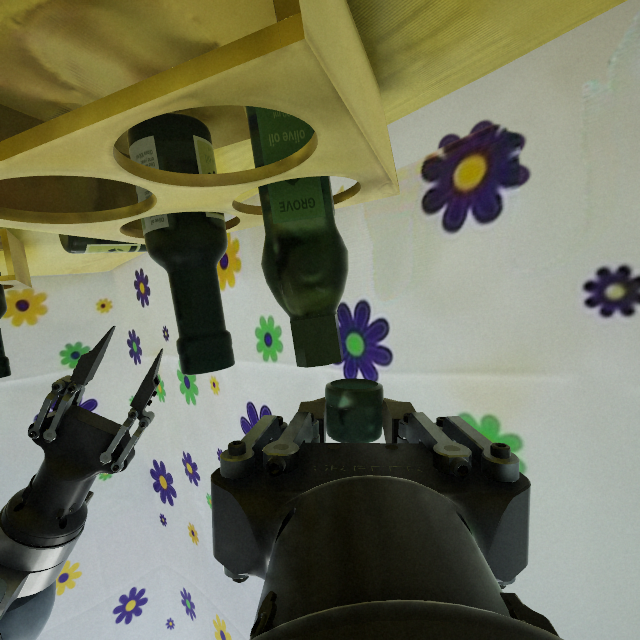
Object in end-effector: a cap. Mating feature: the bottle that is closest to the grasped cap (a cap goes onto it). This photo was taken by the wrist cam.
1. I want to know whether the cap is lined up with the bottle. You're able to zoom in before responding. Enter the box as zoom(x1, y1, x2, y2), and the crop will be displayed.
zoom(240, 300, 420, 480)
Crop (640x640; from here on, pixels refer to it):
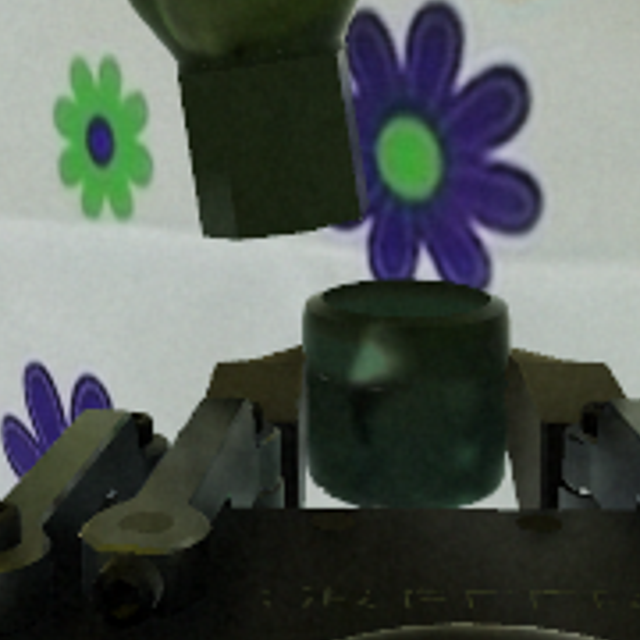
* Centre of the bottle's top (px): [287, 221]
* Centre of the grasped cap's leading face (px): [405, 296]
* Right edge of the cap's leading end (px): [507, 296]
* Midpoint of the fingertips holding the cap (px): [402, 363]
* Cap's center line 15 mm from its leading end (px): [405, 392]
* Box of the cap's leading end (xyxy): [304, 275, 508, 321]
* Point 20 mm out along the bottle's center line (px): [306, 348]
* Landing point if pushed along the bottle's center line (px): [392, 207]
